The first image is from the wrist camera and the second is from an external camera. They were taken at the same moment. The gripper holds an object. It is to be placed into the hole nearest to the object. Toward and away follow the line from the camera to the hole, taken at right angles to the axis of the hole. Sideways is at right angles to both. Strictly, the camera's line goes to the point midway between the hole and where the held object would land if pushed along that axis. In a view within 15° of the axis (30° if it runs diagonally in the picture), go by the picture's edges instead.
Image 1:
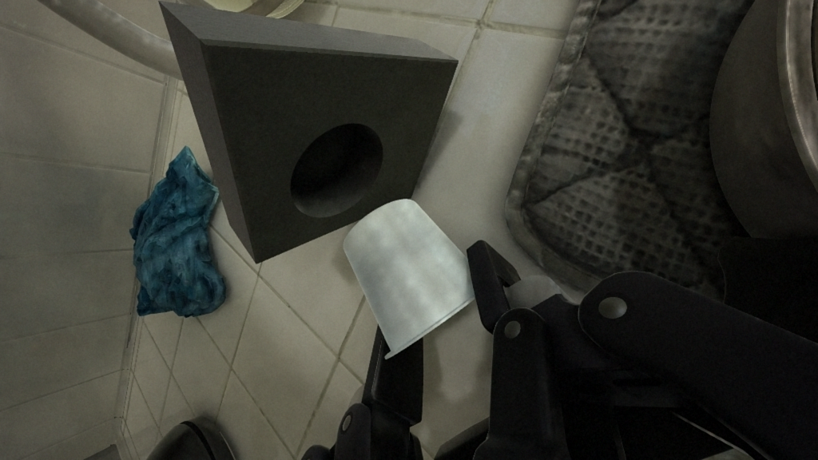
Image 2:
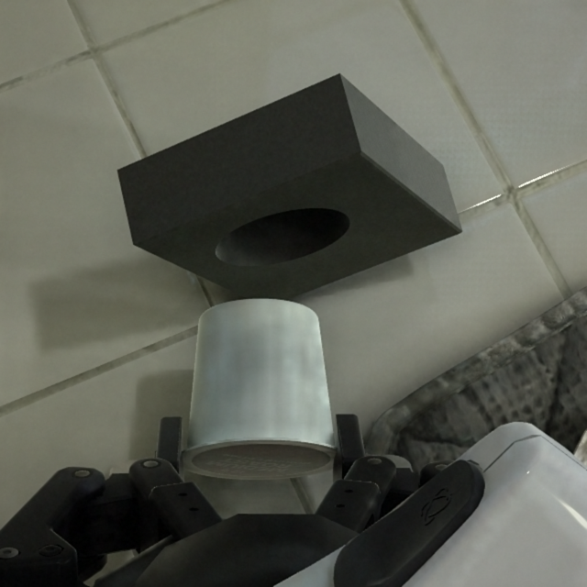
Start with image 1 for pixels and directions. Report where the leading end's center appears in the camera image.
[380, 226]
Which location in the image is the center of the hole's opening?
[342, 175]
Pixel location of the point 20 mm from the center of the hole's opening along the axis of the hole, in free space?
[374, 206]
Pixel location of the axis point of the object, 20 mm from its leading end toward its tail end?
[405, 264]
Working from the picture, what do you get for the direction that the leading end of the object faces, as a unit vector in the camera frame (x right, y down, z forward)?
[-0.55, -0.78, 0.30]
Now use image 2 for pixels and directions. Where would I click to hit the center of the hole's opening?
[283, 238]
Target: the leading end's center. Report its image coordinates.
[258, 316]
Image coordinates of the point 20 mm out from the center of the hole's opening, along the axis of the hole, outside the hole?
[298, 299]
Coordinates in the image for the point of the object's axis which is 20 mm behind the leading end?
[259, 380]
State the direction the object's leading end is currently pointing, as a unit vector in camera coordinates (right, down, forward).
[-0.02, -0.94, 0.34]
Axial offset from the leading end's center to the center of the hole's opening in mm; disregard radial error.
17.4 mm
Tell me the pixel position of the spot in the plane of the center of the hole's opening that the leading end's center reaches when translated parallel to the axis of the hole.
[246, 264]
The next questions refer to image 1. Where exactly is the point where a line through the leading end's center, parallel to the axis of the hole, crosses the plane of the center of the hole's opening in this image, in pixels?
[355, 201]
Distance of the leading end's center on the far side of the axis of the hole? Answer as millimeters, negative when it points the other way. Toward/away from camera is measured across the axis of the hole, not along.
18.9
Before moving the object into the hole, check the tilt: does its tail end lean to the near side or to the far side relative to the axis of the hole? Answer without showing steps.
far side
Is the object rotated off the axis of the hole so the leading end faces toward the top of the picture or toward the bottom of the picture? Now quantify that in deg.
11° up
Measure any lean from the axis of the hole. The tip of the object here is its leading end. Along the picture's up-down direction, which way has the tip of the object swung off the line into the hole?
Upward
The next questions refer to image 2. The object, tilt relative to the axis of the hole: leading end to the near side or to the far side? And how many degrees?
1° to the far side
